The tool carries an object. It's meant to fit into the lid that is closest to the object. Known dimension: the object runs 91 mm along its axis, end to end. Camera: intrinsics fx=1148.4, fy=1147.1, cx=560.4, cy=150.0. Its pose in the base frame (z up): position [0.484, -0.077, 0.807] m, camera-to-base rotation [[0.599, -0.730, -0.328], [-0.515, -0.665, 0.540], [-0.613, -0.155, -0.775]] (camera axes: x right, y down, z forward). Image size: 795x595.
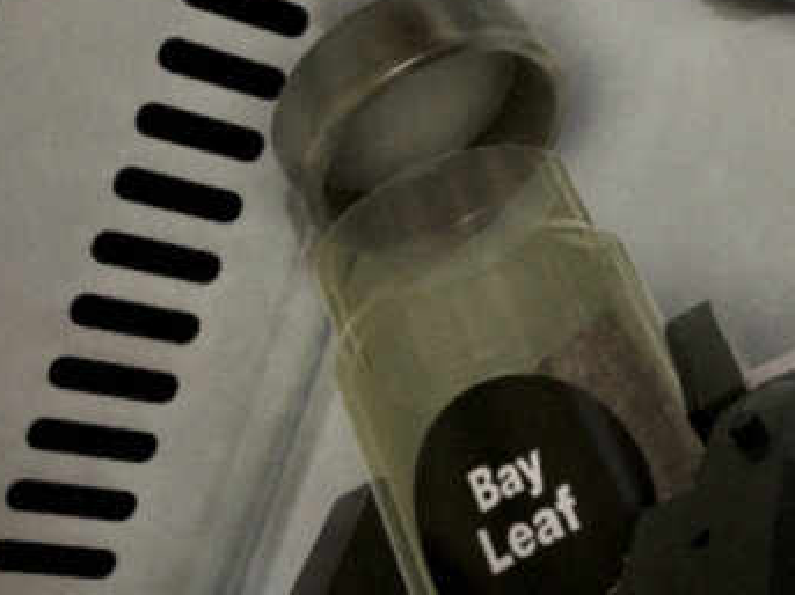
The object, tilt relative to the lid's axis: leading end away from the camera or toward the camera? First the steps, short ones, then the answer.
If it were straight, the object would be seen about 58° from end-on
It's seen about 62° from end-on
Its rear end leans 62 - 58 = 4° away from the camera, so its leading end points toward the camera
So: Toward
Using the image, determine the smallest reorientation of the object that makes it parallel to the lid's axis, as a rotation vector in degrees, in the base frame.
[0, 0, 9]
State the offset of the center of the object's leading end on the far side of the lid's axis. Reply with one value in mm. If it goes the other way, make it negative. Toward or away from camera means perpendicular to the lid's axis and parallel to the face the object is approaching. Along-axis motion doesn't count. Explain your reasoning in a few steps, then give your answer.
Leading end at [445, 228], lid at [445, 154]
Gap along the axis ≈ 12.4 mm
Pushed straight in, it lands at [405, 168]
Its miss has a component of 9.6 px toward the camera
Scale that way ≈ 3.98 px/mm
Offset = 9.6 / 3.98 = 2.4 mm
So: -2.4
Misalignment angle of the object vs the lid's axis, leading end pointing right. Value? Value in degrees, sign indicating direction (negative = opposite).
8
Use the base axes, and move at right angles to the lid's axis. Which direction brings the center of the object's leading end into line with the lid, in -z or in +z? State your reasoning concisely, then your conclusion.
Move right ≈ 6.0 mm, along [0.87, 0.00, -0.50]
Move away from the camera ≈ 2.4 mm, along [-0.50, 0.01, -0.87]
z: 6.0 × -0.5 + 2.4 × -0.87 = -5.1 mm
So: -z
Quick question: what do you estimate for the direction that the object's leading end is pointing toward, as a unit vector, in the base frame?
[0.17, 0.99, 0.00]
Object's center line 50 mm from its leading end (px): [595, 568]
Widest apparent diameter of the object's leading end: 274 px
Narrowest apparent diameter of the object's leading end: 126 px
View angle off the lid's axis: 55°
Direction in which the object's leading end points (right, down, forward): [-0.41, -0.78, 0.48]
